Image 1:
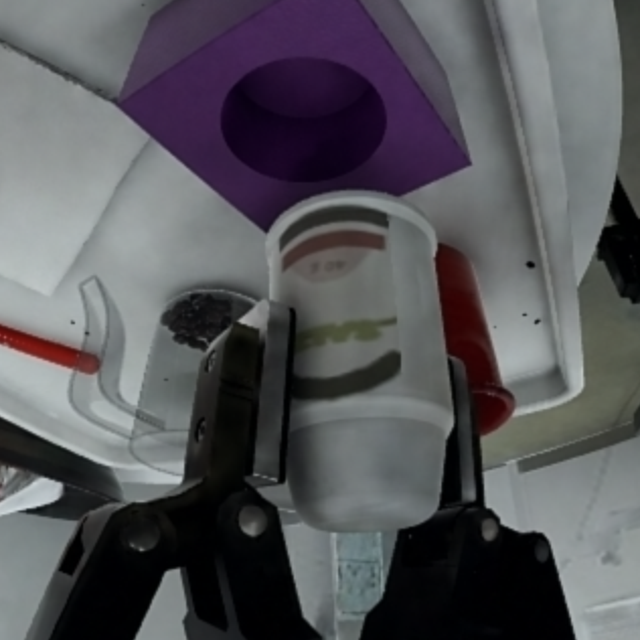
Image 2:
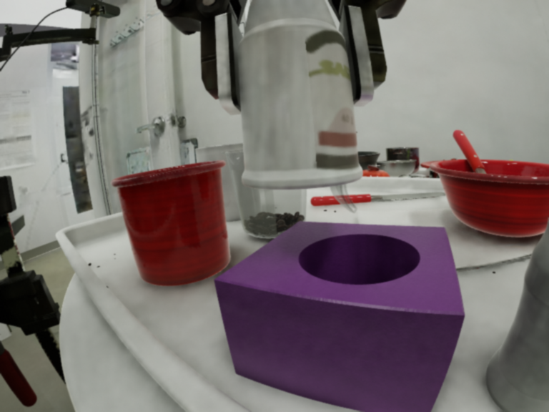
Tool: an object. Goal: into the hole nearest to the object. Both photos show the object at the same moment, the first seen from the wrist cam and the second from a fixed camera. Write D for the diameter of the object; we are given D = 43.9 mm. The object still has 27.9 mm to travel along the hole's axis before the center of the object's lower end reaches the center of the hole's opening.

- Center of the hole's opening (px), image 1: (303, 125)
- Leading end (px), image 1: (351, 245)
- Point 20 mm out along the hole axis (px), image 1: (303, 179)
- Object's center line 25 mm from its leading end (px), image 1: (356, 329)
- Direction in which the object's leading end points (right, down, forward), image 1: [-0.06, -0.72, 0.69]
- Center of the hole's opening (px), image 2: (359, 254)
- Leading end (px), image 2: (302, 179)
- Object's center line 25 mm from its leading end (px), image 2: (297, 111)
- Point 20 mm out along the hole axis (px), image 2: (358, 201)
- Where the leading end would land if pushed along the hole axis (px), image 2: (307, 250)
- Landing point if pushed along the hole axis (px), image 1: (346, 167)
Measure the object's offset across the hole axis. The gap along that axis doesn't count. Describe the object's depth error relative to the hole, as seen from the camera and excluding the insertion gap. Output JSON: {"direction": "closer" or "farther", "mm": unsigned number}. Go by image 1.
{"direction": "farther", "mm": 16.9}
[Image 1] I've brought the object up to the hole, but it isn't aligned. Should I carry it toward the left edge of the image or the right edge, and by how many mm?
The left edge, 11.5 mm
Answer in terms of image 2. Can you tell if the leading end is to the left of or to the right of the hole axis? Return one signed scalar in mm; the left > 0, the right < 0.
+19.7
